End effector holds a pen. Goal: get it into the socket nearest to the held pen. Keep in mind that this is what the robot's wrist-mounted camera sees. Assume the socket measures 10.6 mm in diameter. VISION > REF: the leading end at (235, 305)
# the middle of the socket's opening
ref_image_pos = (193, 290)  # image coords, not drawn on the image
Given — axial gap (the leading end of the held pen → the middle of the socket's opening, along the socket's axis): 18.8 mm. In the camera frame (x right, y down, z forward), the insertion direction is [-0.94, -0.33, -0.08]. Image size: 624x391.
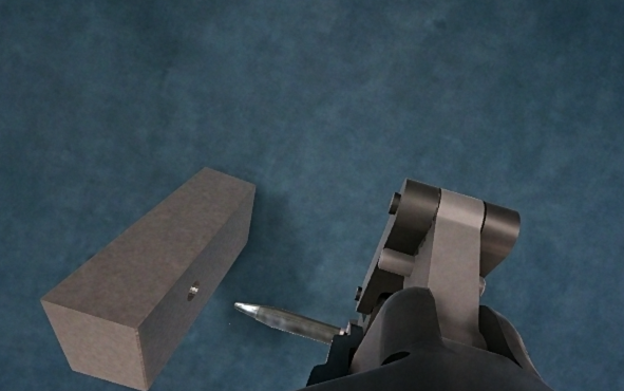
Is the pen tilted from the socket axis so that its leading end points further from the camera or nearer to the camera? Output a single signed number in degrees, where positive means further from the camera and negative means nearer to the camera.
7

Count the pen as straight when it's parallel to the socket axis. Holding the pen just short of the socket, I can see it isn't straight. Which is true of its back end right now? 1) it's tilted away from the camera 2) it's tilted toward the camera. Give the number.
2

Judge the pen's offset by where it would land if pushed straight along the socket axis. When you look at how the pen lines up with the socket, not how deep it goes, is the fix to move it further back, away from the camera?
No

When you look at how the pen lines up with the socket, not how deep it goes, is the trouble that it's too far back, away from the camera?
Yes

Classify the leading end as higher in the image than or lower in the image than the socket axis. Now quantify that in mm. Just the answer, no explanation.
0.3 mm lower

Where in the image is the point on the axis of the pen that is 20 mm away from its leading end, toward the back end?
(273, 316)

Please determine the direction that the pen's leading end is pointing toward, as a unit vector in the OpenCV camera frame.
[-0.96, -0.29, 0.03]
